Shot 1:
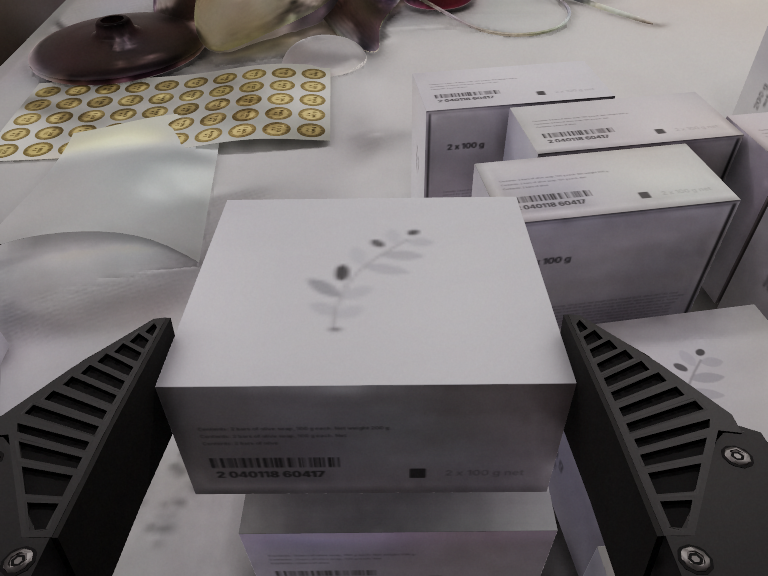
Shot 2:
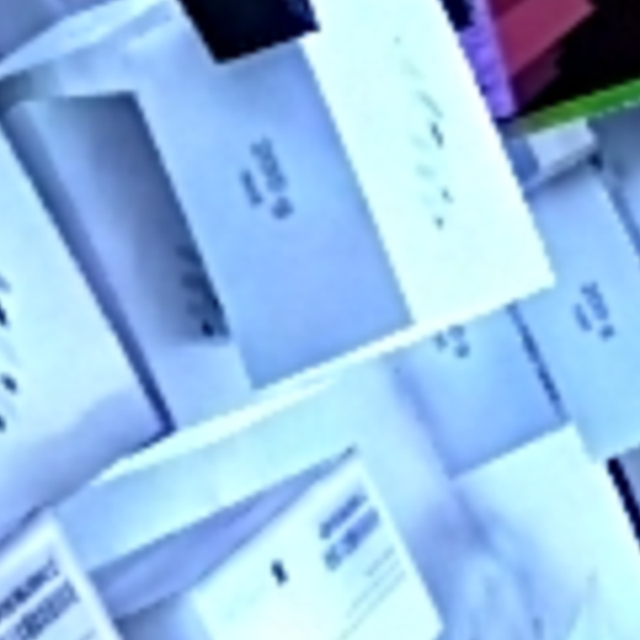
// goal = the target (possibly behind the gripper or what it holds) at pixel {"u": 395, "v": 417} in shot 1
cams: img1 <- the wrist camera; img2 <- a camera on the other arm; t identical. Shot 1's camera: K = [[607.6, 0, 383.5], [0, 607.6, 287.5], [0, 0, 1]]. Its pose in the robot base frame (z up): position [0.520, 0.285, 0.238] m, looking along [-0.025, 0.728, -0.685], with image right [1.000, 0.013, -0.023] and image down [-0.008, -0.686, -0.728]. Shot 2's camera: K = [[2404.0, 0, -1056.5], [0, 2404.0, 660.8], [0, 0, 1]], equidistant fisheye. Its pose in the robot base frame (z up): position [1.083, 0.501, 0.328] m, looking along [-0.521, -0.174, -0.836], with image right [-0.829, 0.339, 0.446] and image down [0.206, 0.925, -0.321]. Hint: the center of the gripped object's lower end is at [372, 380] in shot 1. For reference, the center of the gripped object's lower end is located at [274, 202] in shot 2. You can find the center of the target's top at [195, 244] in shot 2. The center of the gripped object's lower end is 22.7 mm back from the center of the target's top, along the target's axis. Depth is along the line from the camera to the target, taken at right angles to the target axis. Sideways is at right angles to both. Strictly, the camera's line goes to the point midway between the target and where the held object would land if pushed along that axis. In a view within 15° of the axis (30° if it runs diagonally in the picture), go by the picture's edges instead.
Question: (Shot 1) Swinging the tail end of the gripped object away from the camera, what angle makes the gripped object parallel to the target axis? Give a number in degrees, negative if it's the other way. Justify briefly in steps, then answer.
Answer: If it were straight, the gripped object would be seen about 38° from end-on
It's seen about 42° from end-on
Its tail end leans 42 - 38 = 4° further from the camera, so its leading end points nearer to the camera
Answer: -4

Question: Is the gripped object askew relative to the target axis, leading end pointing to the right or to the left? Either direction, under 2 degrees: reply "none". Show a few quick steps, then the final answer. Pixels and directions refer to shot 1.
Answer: Leading end at [372, 380]
30 mm back along its center line: [370, 315]
If it were straight, that would be at [369, 320]
The difference has a component of 1.1 px to the right
At about 3.2 px/mm, that's 1.1 / 3.2 = 0.3 mm
Its tail end leans asin(0.3 / 30) = 1° that way, so its leading end points to the left
Answer: none

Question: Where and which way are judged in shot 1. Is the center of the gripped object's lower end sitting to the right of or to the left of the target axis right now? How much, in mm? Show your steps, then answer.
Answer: Leading end at [372, 380], target at [395, 417]
Gap along the axis ≈ 22.7 mm
Pushed straight on, it lands at [375, 418]
Its miss has a component of 20.5 px to the left
Scale that way ≈ 2.69 px/mm
Offset = 20.5 / 2.69 = 7.6 mm
Answer: left, 7.6 mm

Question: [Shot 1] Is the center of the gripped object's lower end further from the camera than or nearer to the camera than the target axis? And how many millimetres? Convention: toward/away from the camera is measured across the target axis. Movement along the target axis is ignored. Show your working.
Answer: Shot 1: leading end at [372, 380], target at [395, 417]
Shot 2: leading end at [274, 202], target at [195, 244]
Let g be the gap along the axis, d the offset away from shot 1's camera, and s the offset to the right in shot 1
s ≈ -7.6 mm
In shot 1 it looks 12.6 mm out along the axis: 0.57 g + 0.82 d + 0.02 s = 12.6
In shot 2 it looks 23.8 mm out along the axis: 0.9 g - 0.05 d - 0.44 s = 23.8
Solving: g = 22.7 mm, d = -0.2 mm
Answer: nearer, 0.2 mm
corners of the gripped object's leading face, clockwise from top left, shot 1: [247, 300], [502, 297], [547, 492], [194, 494]
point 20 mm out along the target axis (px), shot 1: [394, 384]
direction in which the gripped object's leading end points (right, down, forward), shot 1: [0.01, 0.77, 0.63]
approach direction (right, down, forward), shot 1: [0.02, 0.73, 0.69]
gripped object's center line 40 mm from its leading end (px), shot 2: [402, 142]
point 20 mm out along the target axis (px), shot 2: [255, 211]
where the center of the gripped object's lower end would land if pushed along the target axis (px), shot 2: [207, 240]
